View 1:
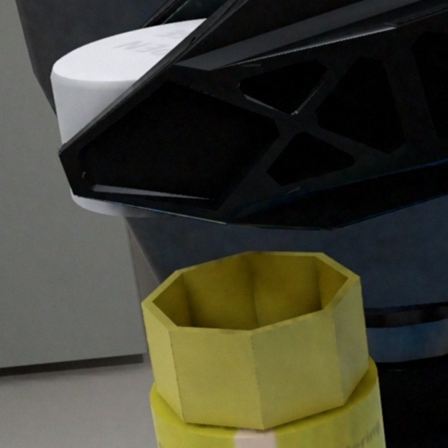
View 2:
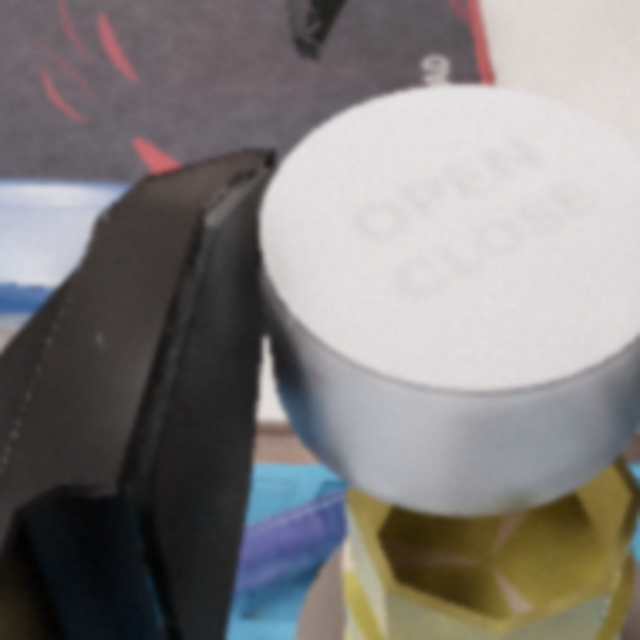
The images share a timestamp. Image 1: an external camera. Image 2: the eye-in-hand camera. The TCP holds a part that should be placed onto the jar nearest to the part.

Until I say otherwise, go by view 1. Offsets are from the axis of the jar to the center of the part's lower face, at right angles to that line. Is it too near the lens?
Yes

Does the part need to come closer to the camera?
No.

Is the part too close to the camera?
Yes.

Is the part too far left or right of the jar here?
left

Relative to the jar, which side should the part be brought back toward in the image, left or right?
Right

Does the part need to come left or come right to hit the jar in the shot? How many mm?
Right, 4 mm
